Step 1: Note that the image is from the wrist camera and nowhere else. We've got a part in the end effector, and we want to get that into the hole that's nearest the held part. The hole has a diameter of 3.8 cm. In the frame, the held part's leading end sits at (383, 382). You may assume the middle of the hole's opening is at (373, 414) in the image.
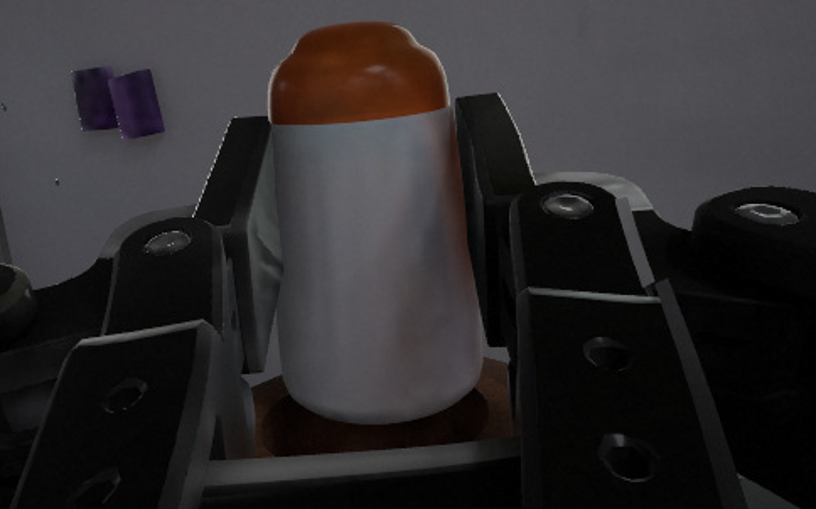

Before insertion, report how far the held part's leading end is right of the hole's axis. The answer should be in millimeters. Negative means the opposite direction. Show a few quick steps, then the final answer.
Bottom at (383, 382), hole at (373, 414)
Gap along the axis ≈ 3.3 mm
Pushed straight in, it lands at (385, 401)
Its miss has a component of 13.8 px right
Scale that way ≈ 5.9 px/mm
Offset = 13.8 / 5.9 = 2.3 mm
Final answer: 2.3
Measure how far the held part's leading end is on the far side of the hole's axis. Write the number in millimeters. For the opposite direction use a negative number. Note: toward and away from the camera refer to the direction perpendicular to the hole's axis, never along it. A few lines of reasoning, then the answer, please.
Bottom at (383, 382), hole at (373, 414)
Gap along the axis ≈ 3.3 mm
Pushed straight in, it lands at (385, 401)
Its miss has a component of 11.7 px away from the camera
Scale that way ≈ 2.56 px/mm
Offset = 11.7 / 2.56 = 4.6 mm
Final answer: 4.6
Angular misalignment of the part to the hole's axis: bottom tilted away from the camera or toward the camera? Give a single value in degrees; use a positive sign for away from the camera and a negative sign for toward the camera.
3
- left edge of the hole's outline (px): (259, 425)
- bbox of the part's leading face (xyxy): [291, 345, 477, 430]
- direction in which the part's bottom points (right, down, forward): [0.10, 0.97, 0.21]
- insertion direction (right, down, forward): [0.11, 0.98, 0.16]
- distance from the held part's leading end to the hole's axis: 5.1 mm
